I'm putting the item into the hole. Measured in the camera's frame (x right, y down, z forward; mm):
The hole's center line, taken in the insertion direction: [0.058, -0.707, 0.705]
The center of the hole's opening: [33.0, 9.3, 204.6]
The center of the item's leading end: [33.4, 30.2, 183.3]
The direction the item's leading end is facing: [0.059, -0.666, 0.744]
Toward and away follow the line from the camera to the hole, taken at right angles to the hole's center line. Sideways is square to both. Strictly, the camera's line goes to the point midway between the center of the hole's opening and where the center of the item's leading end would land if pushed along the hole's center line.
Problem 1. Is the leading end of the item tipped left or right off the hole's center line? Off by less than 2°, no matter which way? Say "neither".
neither

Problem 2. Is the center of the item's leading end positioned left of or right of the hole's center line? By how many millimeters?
Right, 2.2 mm

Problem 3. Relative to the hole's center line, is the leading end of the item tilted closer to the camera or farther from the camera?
Farther
